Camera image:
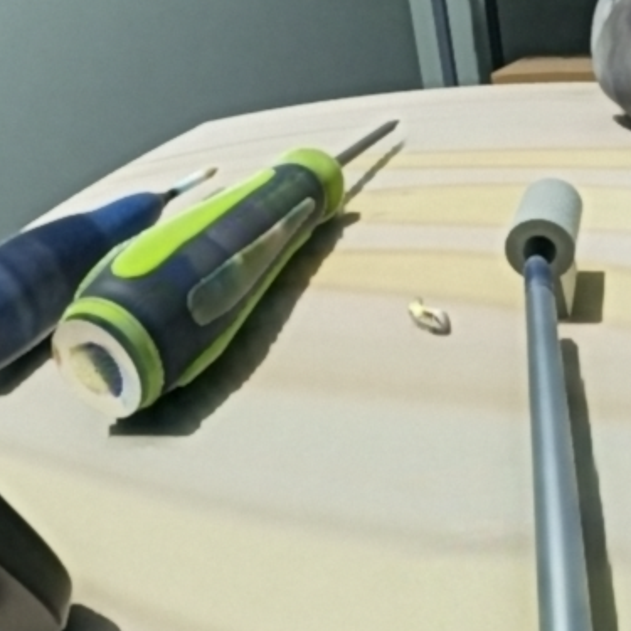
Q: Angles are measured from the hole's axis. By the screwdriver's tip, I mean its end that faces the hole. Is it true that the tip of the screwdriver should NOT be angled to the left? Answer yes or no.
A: yes
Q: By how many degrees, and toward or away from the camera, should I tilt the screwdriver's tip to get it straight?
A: 3 degrees, toward the camera.
